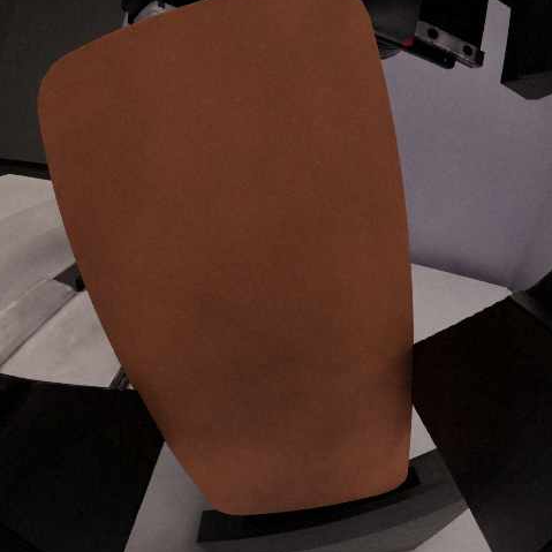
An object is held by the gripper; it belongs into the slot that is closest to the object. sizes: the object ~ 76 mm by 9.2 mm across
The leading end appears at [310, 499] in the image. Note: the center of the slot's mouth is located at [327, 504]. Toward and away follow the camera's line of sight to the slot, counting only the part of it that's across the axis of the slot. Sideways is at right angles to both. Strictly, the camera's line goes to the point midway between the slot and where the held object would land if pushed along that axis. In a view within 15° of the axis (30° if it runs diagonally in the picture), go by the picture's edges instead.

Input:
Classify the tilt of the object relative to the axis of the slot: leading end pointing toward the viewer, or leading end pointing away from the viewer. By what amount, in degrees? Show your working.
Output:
If it were straight, the object would be seen about 37° from end-on
It's seen about 29° from end-on
Its back end leans 37 - 29 = 8° toward the viewer, so its leading end points away from the viewer
Final answer: 8° away
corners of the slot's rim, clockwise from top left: [244, 511], [413, 465], [421, 484], [242, 530]
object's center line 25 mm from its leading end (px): [299, 468]
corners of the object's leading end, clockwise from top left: [232, 498], [388, 474], [394, 491], [231, 516]
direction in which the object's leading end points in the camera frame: [0.20, 0.92, 0.33]
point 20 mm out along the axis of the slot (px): [312, 480]
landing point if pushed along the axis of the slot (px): [317, 508]
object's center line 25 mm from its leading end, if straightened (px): [287, 466]
